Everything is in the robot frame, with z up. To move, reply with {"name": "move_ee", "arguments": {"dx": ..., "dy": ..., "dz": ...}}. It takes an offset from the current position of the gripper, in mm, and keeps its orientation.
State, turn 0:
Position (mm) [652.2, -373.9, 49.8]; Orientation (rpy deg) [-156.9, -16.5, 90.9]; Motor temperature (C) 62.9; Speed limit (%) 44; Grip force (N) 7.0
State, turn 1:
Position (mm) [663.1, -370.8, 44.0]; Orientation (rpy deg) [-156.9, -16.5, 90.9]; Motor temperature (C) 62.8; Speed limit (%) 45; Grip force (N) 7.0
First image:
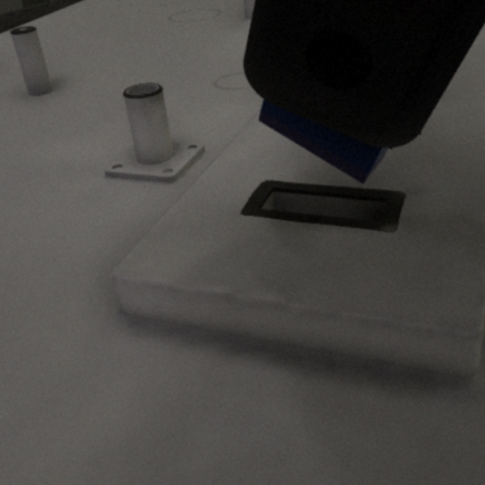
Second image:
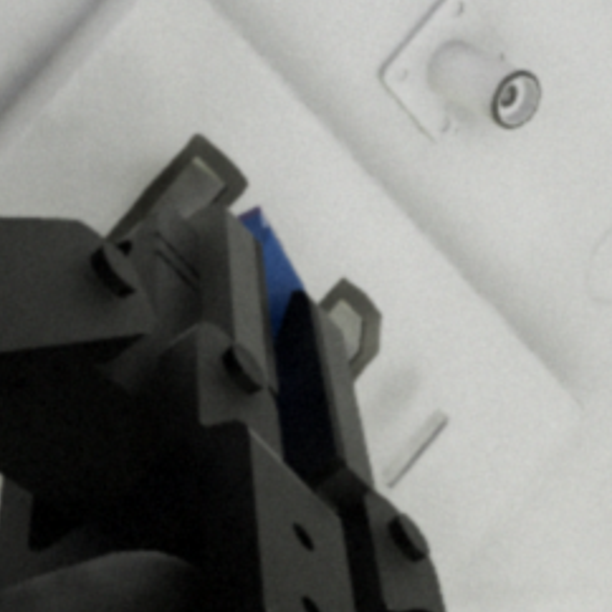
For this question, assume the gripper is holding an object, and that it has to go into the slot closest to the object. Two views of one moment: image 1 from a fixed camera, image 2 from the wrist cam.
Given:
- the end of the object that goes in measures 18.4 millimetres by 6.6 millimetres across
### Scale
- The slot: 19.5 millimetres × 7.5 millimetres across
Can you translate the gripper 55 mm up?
{"name": "move_ee", "arguments": {"dx": 0.0, "dy": 0.0, "dz": 55.0}}
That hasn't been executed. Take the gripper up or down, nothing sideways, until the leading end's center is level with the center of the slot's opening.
{"name": "move_ee", "arguments": {"dx": 0.0, "dy": 0.0, "dz": -10.9}}
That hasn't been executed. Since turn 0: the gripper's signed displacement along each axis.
[10.9, 3.1, -5.8]
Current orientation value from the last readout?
[-156.9, -16.5, 90.9]
